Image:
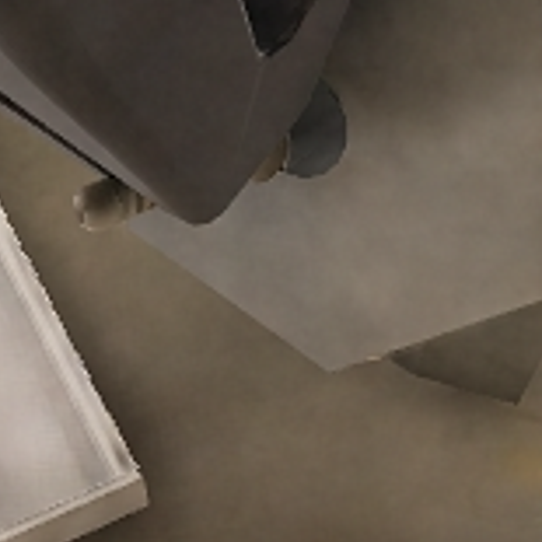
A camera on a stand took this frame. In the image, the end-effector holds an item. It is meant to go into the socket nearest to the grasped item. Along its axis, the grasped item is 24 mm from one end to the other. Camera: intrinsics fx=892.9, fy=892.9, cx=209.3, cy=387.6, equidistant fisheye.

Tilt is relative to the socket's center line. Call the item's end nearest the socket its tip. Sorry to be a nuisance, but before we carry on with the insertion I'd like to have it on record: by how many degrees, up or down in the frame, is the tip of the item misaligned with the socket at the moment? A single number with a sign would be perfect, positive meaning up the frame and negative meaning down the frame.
-6.4°

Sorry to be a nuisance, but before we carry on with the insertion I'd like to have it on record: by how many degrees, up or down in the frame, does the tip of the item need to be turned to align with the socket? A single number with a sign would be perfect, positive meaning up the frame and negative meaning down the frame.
+6.4°

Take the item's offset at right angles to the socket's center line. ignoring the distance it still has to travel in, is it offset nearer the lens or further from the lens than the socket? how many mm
further from the lens, 2.9 mm

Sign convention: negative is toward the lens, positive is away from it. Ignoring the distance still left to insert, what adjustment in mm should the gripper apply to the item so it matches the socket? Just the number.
-2.9

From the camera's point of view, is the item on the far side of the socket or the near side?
The far side

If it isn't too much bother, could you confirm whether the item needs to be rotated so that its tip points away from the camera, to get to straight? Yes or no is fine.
No

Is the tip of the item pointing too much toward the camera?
No
